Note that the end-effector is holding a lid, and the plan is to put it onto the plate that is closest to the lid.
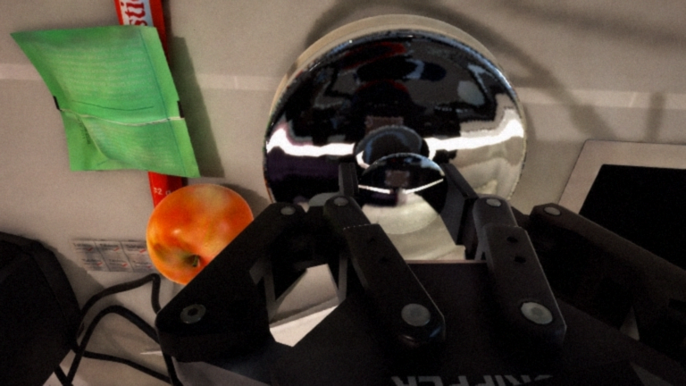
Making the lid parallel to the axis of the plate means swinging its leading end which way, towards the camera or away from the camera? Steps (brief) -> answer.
If it were straight, the lid would be seen about 28° from end-on
It's seen about 26° from end-on
Its tail end leans 28 - 26 = 2° towards the camera, so its leading end points away from the camera
So: towards
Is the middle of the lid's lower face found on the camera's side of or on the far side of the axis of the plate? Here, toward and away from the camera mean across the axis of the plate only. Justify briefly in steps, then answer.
Leading end at [389, 157], plate at [390, 153]
Gap along the axis ≈ 28.4 mm
Pushed straight on, it lands at [388, 135]
Its miss has a component of 17.7 px towards the camera
Scale that way ≈ 1.5 px/mm
Offset = 17.7 / 1.5 = 11.8 mm
So: camera's side
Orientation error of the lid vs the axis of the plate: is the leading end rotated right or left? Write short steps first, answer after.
Leading end at [389, 157]
30 mm back along its center line: [397, 185]
If it were straight, that would be at [390, 187]
The difference has a component of 7.3 px right
At about 2.19 px/mm, that's 7.3 / 2.19 = 3.3 mm
Its tail end leans asin(3.3 / 30) = 6° that way, so its leading end points left
So: left
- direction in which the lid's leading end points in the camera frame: [-0.01, -0.51, 0.86]
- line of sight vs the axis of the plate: 27 degrees
